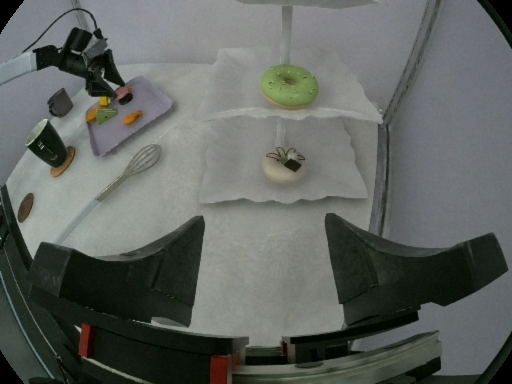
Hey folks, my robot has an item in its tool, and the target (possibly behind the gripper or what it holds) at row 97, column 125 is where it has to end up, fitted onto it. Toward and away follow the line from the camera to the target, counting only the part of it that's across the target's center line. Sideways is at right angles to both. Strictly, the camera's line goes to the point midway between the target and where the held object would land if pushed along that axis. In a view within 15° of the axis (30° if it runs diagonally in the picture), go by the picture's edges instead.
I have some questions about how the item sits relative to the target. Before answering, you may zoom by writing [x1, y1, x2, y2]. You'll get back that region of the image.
[60, 40, 160, 140]
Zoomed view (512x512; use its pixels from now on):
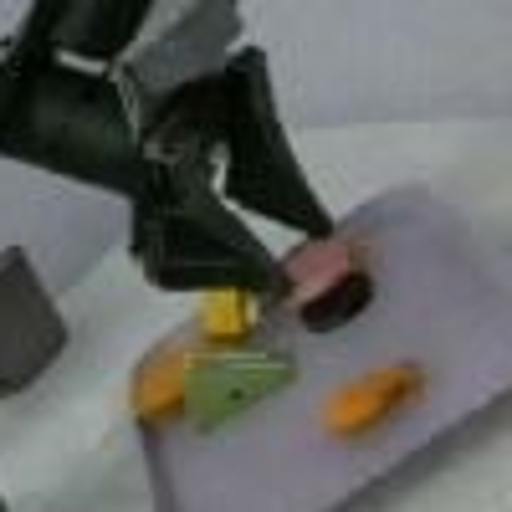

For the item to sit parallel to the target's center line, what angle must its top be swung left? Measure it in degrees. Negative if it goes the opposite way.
-5

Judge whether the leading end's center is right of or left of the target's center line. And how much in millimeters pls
Hard to tell from this view: probably between 10 mm left and 2 mm right. I'd look again from closer, or from another side.

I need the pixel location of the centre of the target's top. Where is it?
(333, 293)

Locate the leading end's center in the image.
(315, 278)

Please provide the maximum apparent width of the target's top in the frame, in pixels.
82

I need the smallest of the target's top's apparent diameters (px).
29

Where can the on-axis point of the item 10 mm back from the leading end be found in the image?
(307, 266)

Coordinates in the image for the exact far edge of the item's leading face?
(308, 264)

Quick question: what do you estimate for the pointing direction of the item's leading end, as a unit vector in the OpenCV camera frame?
[0.05, 0.39, 0.92]

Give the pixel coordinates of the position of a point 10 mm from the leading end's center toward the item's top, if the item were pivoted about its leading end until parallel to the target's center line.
(308, 264)

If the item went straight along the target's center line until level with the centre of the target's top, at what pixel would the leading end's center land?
(325, 297)
